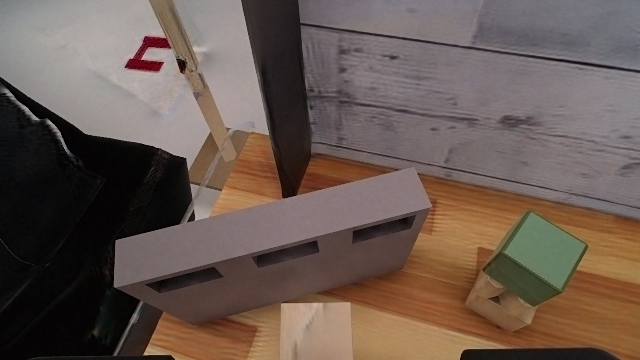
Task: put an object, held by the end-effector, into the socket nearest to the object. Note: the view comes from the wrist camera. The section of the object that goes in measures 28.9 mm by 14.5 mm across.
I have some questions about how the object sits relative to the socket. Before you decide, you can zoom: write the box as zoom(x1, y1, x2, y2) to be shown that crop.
zoom(180, 140, 400, 360)
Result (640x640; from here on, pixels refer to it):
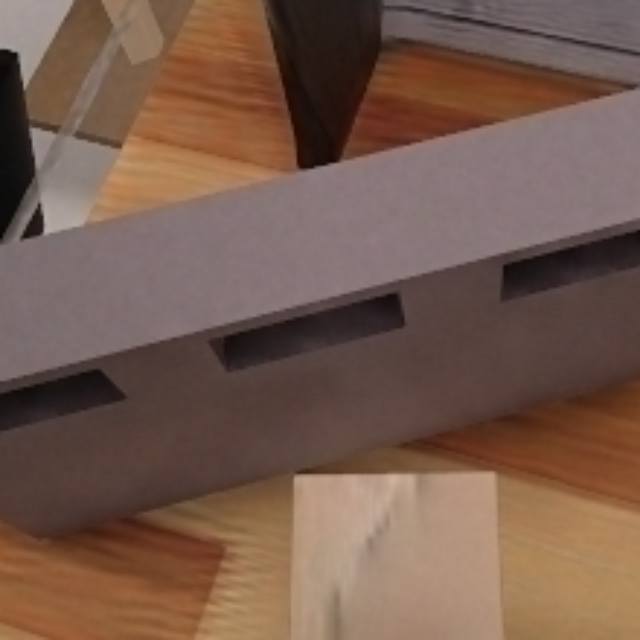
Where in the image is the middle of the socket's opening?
(310, 333)
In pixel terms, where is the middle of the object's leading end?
(395, 479)
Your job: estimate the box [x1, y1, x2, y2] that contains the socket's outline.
[206, 291, 405, 373]
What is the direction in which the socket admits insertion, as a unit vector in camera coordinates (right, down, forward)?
[-0.24, -0.83, 0.51]
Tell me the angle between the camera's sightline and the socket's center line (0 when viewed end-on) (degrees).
69.4
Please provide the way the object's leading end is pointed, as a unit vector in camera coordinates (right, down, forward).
[-0.01, -0.89, 0.45]
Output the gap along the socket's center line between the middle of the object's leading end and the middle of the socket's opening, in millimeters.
26.5
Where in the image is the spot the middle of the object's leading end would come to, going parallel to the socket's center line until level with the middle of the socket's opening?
(356, 313)
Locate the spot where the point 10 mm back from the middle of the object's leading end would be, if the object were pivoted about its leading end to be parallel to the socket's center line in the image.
(412, 549)
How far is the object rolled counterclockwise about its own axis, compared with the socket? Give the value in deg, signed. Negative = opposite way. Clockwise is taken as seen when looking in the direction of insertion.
-2.2
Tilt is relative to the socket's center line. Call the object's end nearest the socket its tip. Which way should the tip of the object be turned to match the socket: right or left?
Left
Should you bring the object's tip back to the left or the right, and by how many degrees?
The left, 13.2°
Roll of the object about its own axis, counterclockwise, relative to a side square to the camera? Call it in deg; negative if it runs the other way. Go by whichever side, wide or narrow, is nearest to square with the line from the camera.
+0.9
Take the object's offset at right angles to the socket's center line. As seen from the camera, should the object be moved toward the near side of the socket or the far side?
far
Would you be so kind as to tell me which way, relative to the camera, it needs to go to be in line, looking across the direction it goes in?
Away from the camera
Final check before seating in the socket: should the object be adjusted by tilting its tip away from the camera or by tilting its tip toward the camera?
It should be adjusted by tilting its tip 4.6° away from the camera.
